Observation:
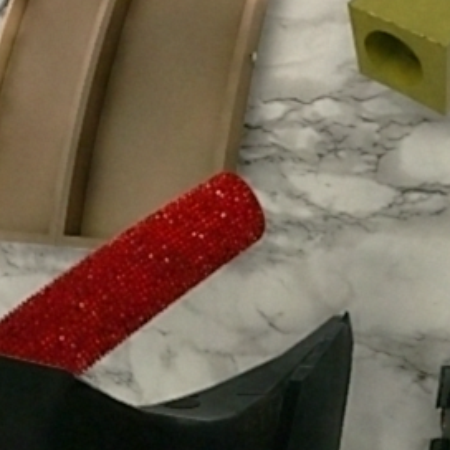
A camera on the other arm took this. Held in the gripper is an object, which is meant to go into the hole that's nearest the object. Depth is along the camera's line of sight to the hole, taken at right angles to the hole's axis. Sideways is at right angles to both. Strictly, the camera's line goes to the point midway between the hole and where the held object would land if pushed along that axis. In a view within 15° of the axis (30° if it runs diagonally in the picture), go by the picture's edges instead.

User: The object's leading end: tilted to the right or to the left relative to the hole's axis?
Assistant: Right
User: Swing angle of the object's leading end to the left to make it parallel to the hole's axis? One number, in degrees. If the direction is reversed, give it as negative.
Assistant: 16
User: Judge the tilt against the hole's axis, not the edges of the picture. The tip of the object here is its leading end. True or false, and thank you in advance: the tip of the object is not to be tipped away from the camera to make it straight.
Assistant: True
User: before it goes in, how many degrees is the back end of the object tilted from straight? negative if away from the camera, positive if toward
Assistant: +18°
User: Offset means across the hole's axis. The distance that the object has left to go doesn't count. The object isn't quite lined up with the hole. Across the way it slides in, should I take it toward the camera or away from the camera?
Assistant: toward
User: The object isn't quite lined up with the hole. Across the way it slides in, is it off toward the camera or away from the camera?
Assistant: away
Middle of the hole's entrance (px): (393, 59)
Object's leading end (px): (242, 204)
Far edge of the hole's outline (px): (380, 71)
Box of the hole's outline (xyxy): [364, 30, 423, 86]
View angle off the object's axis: 64°
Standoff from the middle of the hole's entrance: 112.2 mm
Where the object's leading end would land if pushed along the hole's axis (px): (374, 56)
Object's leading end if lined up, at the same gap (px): (258, 212)
